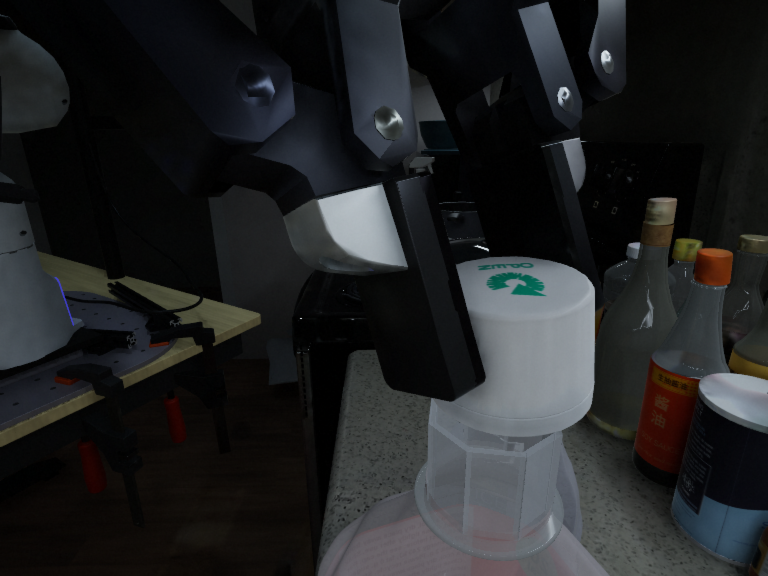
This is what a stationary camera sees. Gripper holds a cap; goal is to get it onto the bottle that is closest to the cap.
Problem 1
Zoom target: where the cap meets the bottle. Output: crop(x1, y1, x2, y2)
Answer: crop(330, 200, 650, 520)
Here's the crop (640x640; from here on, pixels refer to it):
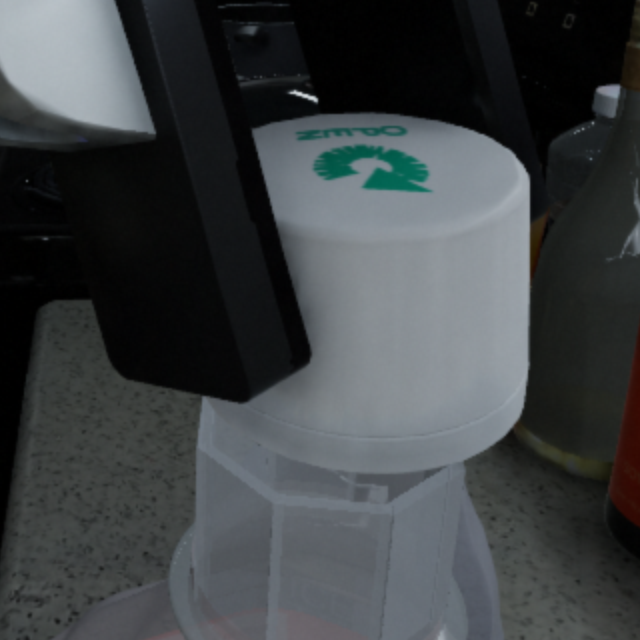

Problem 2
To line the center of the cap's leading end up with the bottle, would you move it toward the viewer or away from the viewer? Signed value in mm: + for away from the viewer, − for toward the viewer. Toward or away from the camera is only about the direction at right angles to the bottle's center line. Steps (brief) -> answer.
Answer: Leading end at (353,367), bottle at (325,426)
Gap along the axis ≈ 5.6 mm
Pushed straight on, it lands at (349,413)
Its miss has a component of 16.7 px away from the viewer
Scale that way ≈ 5.34 px/mm
Offset = 16.7 / 5.34 = 3.1 mm
Final answer: -3.1

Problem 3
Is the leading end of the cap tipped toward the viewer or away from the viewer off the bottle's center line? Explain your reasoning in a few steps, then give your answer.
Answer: Leading end at (353,367)
20 mm back along its center line: (355,194)
If it were straight, that would be at (368,188)
The difference has a component of 5.9 px toward the viewer
At about 3.45 px/mm, that's 5.9 / 3.45 = 1.7 mm
Its top leans asin(1.7 / 20) = 5° that way, so its leading end points away from the viewer
Final answer: away

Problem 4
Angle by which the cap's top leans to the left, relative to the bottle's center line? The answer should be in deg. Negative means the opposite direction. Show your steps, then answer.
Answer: Leading end at (353,367)
20 mm back along its center line: (355,194)
If it were straight, that would be at (368,188)
The difference has a component of 12.4 px to the left
At about 10.69 px/mm, that's 12.4 / 10.69 = 1.2 mm
Its top leans asin(1.2 / 20) = 3° that way, so its leading end points to the right
Final answer: 3
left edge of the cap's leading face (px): (198,355)
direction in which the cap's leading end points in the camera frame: [0.10, 0.92, 0.39]
